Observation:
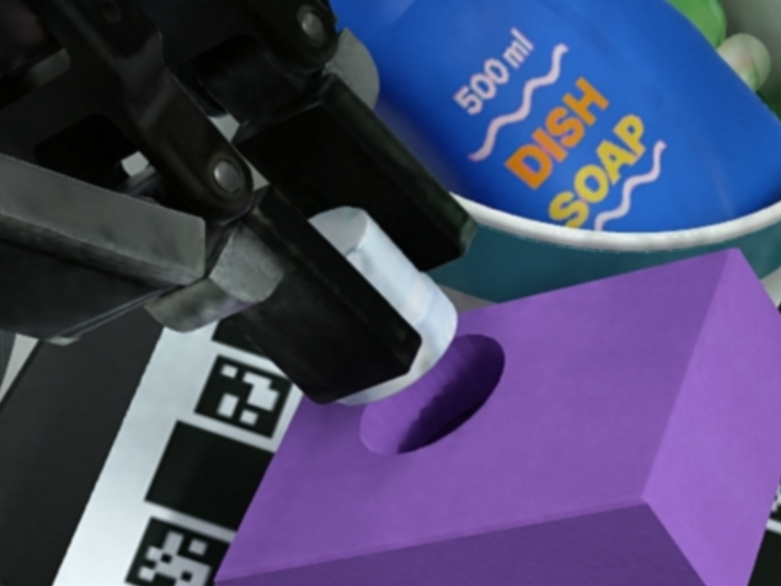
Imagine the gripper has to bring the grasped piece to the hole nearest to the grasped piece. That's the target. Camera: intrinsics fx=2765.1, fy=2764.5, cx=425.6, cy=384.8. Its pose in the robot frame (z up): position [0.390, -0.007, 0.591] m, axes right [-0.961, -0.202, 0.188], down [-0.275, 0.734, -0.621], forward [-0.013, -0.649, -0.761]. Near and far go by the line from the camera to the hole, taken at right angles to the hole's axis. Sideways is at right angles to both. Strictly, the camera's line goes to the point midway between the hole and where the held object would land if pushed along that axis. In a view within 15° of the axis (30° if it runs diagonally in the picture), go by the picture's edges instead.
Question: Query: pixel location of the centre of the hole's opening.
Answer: [431, 393]
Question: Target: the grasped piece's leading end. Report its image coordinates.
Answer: [391, 351]
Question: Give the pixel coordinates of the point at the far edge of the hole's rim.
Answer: [406, 359]
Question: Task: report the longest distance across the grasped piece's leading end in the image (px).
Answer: 154 px
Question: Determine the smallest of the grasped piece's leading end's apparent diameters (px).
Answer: 80 px
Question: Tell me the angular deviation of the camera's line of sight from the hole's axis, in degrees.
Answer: 60°
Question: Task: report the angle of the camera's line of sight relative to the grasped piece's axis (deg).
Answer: 59°
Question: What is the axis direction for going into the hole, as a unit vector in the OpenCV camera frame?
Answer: [0.52, 0.69, 0.50]
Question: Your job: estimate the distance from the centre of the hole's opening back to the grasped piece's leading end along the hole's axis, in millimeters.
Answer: 7.9 mm
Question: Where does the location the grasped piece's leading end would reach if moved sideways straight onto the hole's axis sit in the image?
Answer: [406, 359]
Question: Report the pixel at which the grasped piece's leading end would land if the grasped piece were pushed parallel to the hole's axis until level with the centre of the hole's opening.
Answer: [416, 385]
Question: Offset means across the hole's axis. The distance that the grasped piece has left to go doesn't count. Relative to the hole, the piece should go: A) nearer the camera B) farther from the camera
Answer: A
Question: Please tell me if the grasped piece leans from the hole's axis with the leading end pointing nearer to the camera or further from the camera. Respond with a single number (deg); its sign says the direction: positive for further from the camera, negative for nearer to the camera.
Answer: 2
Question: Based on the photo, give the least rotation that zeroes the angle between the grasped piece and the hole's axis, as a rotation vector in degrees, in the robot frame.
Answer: [1, 2, 0]
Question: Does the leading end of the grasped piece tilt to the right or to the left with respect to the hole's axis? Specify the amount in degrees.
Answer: Left, 1°
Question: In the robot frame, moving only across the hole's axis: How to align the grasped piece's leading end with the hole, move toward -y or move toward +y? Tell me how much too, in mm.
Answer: +y, 3.2 mm
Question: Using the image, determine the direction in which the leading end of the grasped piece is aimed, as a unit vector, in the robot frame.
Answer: [-0.66, 0.06, -0.75]
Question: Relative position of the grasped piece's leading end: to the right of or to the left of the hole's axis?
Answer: Left
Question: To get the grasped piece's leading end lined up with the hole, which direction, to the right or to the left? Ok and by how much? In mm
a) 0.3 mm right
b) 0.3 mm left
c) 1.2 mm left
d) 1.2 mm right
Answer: d
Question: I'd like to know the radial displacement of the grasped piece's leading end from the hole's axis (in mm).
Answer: 5.0 mm
